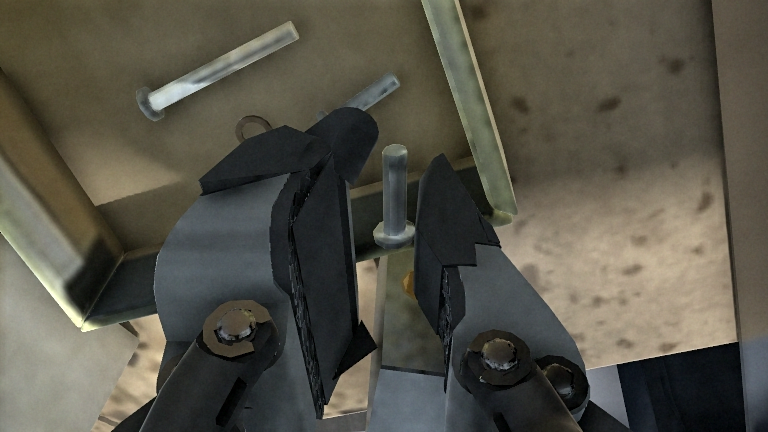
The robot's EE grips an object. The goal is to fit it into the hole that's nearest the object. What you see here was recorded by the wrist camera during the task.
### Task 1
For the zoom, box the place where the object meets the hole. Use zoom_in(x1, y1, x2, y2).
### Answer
zoom_in(230, 50, 500, 320)
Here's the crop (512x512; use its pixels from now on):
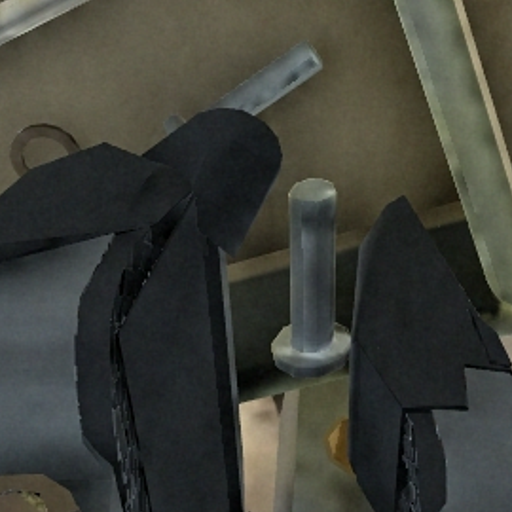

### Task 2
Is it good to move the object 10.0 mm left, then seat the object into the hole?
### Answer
Not yet. That move goes the wrong way. Swing the object's tail end 8 degrees right and 7 degrees farther from the camera, pivoting on its leading end. Shift the object 10.0 mm right. Then slide it straight in.
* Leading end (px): (312, 353)
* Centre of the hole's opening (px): (378, 445)
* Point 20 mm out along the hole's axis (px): (411, 309)
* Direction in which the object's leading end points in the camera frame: [0.01, 0.78, 0.63]
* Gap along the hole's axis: 10.6 mm
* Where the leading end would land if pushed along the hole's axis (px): (299, 422)
